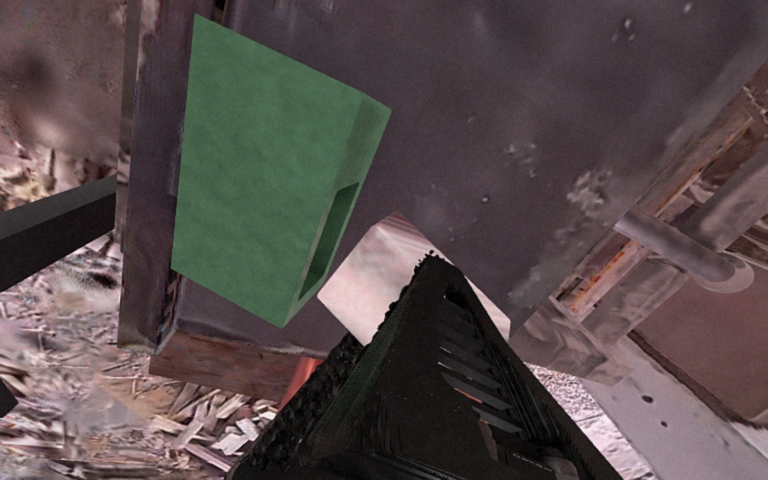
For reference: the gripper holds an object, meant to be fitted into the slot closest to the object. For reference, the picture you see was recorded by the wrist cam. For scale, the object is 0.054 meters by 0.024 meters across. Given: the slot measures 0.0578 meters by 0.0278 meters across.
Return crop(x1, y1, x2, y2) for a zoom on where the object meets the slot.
crop(260, 170, 460, 370)
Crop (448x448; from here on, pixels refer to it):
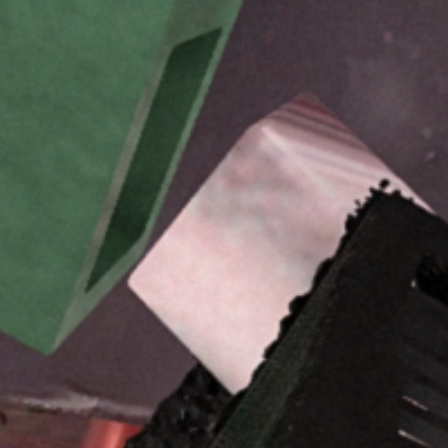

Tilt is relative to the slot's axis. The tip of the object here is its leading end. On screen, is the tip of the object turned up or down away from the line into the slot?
up

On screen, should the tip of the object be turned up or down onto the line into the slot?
down

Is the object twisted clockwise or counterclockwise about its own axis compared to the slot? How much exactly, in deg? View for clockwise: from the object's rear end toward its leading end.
Counterclockwise, 11 degrees
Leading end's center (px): [210, 189]
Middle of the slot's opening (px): [154, 160]
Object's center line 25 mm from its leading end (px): [296, 276]
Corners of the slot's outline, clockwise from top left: [172, 46], [224, 25], [141, 237], [82, 297]
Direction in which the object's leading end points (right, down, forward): [-0.71, -0.70, 0.08]
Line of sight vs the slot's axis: 76 degrees
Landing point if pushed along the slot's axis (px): [153, 159]
